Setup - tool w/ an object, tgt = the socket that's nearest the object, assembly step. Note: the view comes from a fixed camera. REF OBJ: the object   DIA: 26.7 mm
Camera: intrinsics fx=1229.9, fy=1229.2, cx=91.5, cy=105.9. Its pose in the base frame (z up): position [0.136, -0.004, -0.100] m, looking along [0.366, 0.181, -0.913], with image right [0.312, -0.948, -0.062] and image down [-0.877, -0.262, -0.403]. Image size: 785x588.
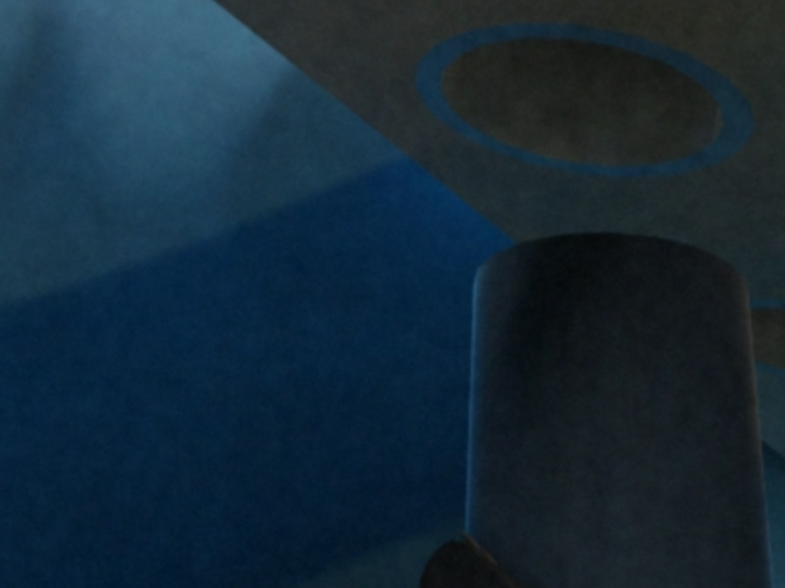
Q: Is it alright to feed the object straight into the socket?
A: No. Swing the object's tail end 9° left and 6° away from the camera, pivoting on its leading end. Shift the object 6.3 mm left and 5.3 mm towards the camera. Then guide it straight in.
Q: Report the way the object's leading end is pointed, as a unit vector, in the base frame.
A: [0.98, 0.13, -0.13]
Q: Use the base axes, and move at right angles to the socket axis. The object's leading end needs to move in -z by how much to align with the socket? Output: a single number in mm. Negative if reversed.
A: -3.7
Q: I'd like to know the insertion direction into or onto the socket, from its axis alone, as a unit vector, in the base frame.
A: [1.00, 0.00, 0.00]
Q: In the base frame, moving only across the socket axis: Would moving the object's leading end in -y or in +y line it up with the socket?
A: +y
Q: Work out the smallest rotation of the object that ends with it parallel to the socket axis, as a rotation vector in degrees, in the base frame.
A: [0, -8, -8]
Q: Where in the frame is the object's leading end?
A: [605, 289]
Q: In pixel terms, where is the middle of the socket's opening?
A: [575, 106]
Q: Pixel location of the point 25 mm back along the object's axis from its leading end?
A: [611, 527]
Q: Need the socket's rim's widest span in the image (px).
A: 285 px
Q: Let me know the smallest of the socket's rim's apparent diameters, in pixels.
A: 121 px
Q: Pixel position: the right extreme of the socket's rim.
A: [722, 129]
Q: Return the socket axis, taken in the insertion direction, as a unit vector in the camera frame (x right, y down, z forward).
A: [0.31, -0.88, 0.37]
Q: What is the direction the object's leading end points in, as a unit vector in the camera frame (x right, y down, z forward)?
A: [0.19, -0.84, 0.50]
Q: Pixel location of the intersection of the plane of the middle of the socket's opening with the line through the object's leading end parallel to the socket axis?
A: [631, 137]
